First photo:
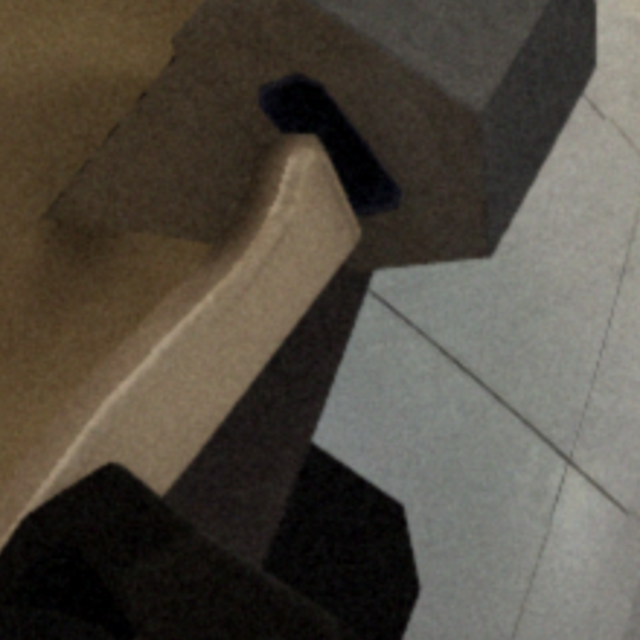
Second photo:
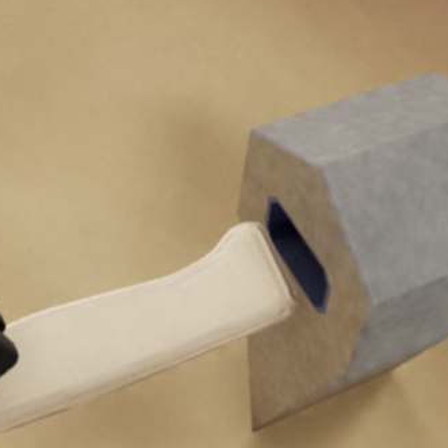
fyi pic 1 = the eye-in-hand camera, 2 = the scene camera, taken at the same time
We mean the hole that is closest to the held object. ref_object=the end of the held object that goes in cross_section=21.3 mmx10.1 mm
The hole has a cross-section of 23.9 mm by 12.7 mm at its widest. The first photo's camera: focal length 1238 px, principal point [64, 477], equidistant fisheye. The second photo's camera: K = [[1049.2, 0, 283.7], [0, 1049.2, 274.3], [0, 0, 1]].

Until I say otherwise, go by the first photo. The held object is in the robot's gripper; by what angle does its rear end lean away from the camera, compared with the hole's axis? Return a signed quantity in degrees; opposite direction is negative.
2

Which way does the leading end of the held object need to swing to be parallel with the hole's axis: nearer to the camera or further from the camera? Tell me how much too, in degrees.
Further, 2 deg

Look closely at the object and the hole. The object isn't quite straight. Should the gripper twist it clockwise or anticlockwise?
anticlockwise

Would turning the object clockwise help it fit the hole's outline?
No.

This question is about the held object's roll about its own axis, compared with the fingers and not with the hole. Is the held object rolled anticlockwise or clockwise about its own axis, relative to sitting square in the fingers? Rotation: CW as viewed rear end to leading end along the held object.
Clockwise
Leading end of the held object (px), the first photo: [324, 180]
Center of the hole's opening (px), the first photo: [330, 147]
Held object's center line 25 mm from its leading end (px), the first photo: [225, 302]
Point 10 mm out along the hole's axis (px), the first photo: [297, 193]
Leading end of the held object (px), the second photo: [279, 266]
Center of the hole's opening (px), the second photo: [296, 254]
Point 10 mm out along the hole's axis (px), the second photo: [254, 270]
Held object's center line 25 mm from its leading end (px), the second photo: [167, 309]
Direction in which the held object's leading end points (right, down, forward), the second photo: [0.89, -0.34, 0.31]
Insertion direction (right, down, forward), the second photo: [0.86, -0.33, 0.38]
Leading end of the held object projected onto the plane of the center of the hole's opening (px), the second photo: [301, 258]
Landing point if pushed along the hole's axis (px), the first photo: [341, 156]

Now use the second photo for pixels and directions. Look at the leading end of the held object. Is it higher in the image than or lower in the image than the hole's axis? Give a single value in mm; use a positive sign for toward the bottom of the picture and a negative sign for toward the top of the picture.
1.1
